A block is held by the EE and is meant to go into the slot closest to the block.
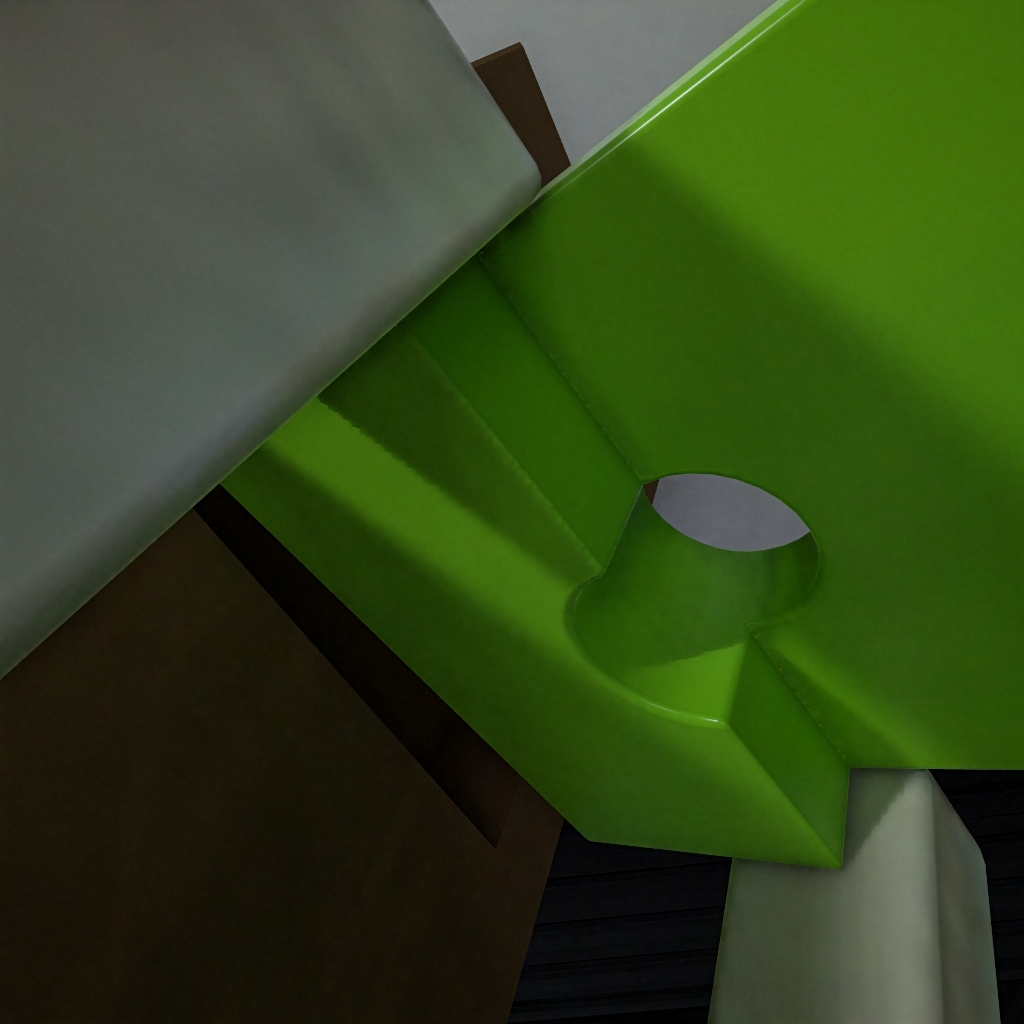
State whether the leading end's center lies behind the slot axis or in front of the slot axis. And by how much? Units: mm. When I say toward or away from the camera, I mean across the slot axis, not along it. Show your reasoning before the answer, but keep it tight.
Leading end at (467, 612), slot at (405, 618)
Gap along the axis ≈ 7.5 mm
Pushed straight in, it lands at (416, 617)
Its miss has a component of 11.3 px away from the viewer
Scale that way ≈ 5.78 px/mm
Offset = 11.3 / 5.78 = 2.0 mm
So: Behind, 2.0 mm
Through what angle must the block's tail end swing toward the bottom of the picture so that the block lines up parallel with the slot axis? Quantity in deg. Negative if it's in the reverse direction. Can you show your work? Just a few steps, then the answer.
Leading end at (467, 612)
50 mm back along its center line: (999, 492)
If it were straight, that would be at (1021, 553)
The difference has a component of 57.7 px toward the top of the picture
At about 15.2 px/mm, that's 57.7 / 15.2 = 3.8 mm
Its tail end leans asin(3.8 / 50) = 4° that way, so its leading end points toward the bottom of the picture
So: 4
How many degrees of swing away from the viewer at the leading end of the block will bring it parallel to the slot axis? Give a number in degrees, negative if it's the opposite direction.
-12
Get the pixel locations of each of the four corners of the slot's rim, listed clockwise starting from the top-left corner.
(151, 461), (297, 341), (545, 704), (495, 849)
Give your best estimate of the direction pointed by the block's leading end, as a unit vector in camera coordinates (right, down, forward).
[-0.69, 0.25, 0.68]
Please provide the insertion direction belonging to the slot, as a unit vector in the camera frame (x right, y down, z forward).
[-0.83, 0.16, 0.53]
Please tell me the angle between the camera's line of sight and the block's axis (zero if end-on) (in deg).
41 degrees
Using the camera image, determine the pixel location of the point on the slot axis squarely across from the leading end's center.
(457, 612)
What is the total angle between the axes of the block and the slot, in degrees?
13 degrees
